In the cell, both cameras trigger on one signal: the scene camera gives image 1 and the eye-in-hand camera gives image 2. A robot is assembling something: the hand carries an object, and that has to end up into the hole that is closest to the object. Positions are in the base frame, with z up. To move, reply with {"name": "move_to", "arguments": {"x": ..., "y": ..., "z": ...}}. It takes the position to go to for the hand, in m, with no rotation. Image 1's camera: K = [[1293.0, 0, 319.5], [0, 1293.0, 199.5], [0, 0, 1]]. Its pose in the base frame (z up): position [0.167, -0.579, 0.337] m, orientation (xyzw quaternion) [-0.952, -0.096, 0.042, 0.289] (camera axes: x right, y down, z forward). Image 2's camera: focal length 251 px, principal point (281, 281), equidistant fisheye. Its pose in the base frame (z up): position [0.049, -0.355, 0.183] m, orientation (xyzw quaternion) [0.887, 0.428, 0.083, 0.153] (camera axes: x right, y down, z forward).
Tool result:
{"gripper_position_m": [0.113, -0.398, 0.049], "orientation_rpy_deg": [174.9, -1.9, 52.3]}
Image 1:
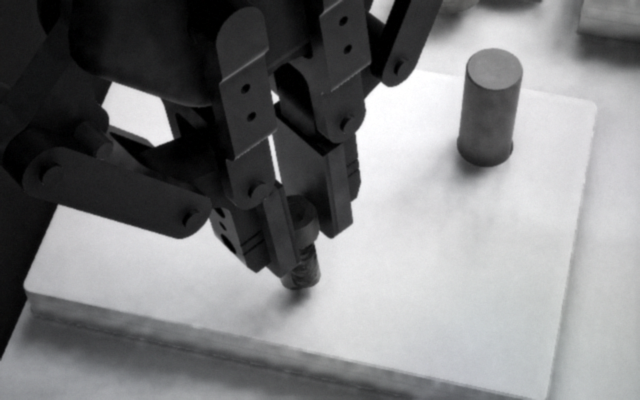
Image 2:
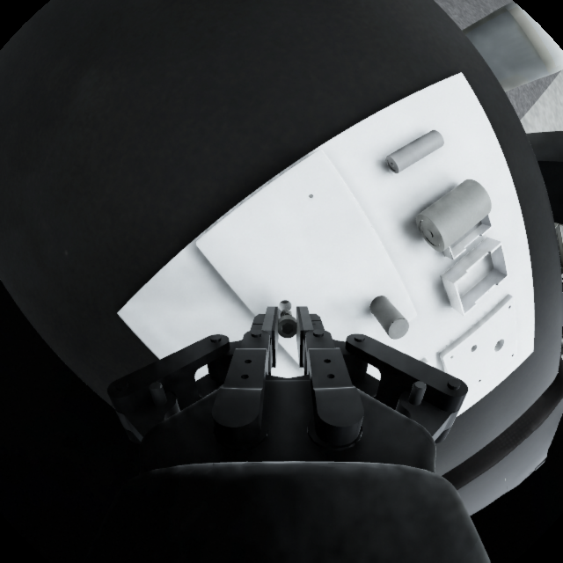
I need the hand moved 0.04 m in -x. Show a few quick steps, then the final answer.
Now at [0.113, -0.398, 0.049]
Move by [-0.040, 0.000, 0.000]
x: 0.113 - 0.040 = 0.073
y: -0.398 + 0.000 = -0.398
z: 0.049 + 0.000 = 0.049
Answer: {"name": "move_to", "arguments": {"x": 0.073, "y": -0.398, "z": 0.049}}
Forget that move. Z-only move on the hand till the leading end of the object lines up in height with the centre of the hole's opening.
{"name": "move_to", "arguments": {"x": 0.113, "y": -0.398, "z": 0.045}}
